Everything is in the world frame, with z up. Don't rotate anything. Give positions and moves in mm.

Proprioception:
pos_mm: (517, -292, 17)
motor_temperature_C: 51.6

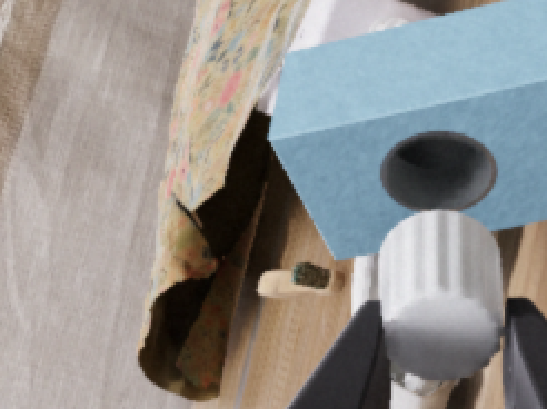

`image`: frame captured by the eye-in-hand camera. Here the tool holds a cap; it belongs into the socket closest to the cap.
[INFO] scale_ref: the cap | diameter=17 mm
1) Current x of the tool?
517

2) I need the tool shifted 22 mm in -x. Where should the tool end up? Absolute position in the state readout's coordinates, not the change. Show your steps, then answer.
Now at (517, -292, 17)
Move by (-22, 0, 0)
x: 517 - 22 = 495
y: -292 + 0 = -292
z: 17 + 0 = 17
So: (495, -292, 17)
